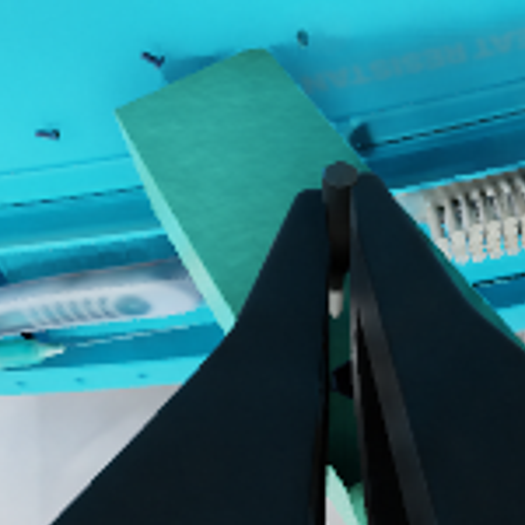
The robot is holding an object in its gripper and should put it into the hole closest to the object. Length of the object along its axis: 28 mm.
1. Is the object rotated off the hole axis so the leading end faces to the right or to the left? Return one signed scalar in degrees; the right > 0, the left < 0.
-9
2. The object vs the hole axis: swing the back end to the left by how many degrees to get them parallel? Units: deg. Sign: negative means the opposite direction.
9
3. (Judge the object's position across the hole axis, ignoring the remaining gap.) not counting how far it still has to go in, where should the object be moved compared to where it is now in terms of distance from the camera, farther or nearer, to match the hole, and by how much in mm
nearer, 9.3 mm
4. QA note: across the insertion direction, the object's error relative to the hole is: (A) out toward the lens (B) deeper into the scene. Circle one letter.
B
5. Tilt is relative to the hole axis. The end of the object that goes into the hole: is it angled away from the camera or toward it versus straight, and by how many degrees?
Away from the camera, 2°
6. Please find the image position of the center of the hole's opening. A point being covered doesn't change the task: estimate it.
(351, 379)
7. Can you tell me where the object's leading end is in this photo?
(335, 314)
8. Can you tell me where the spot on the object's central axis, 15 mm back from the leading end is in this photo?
(337, 244)
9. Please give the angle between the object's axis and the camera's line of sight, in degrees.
34°
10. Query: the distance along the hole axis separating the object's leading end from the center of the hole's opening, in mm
1.2 mm
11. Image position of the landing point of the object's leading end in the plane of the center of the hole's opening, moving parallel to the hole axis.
(337, 320)
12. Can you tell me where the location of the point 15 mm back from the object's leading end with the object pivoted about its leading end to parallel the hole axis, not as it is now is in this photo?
(316, 244)
